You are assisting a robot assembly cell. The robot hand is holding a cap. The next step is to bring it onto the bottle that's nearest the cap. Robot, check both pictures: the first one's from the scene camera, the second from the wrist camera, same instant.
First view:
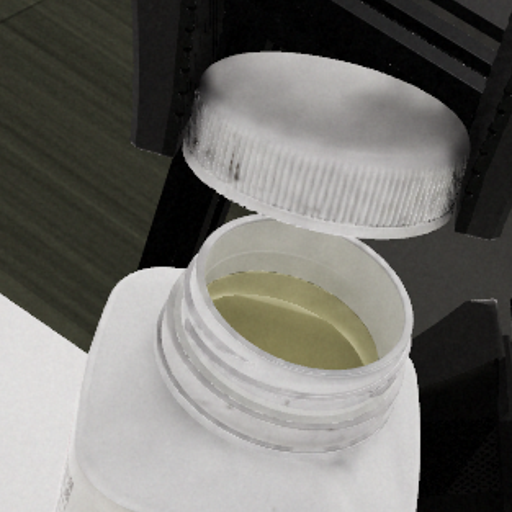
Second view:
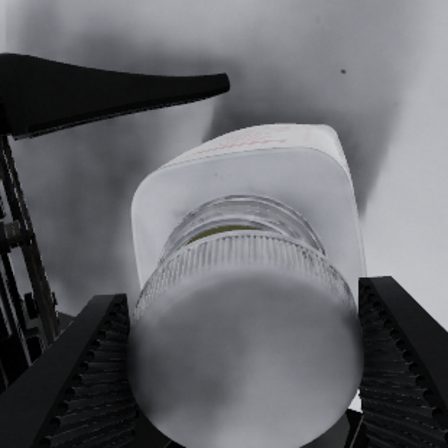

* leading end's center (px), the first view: x=318, y=175
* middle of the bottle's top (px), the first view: x=306, y=290
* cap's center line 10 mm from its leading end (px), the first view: x=334, y=110
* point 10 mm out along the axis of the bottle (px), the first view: x=326, y=243
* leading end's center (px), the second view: x=246, y=329
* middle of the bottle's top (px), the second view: x=235, y=300
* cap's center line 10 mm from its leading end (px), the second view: x=247, y=365
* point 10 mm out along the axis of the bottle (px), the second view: x=229, y=316
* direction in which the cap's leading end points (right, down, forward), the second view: [-0.07, -0.36, 0.93]
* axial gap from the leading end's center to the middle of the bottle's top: 23.2 mm
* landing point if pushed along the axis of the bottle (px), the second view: x=259, y=289
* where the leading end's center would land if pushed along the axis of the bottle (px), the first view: x=272, y=287

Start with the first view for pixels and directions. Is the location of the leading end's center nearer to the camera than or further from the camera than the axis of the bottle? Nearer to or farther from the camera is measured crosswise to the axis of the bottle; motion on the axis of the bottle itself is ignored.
nearer

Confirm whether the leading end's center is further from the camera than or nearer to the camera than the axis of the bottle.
nearer

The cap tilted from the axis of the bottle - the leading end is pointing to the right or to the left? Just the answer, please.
right

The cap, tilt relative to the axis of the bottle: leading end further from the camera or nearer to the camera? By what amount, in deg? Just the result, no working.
15° nearer

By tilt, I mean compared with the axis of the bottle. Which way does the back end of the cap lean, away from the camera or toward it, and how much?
Away from the camera, 15 degrees.

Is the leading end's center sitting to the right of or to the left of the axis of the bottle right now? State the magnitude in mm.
4.9 mm left

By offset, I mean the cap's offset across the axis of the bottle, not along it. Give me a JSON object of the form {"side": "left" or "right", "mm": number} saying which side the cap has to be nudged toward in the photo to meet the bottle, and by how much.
{"side": "right", "mm": 4.9}
